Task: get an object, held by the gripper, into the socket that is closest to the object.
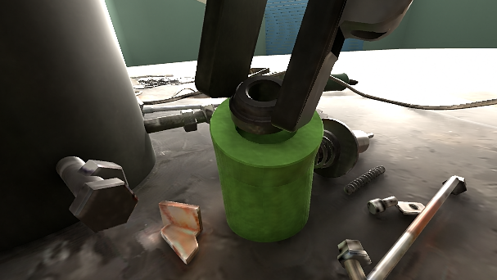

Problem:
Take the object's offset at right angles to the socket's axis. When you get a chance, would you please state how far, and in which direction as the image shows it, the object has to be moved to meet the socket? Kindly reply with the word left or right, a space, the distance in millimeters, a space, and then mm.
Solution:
right 1.6 mm
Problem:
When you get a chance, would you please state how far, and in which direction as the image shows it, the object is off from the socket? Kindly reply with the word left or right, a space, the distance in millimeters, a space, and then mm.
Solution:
left 1.6 mm
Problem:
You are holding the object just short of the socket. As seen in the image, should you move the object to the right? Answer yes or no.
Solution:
Yes
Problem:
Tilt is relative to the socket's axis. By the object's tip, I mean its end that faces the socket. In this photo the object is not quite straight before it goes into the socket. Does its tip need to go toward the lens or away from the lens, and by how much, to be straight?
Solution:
Toward the lens, 3°
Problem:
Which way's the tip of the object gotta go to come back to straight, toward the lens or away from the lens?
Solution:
Toward
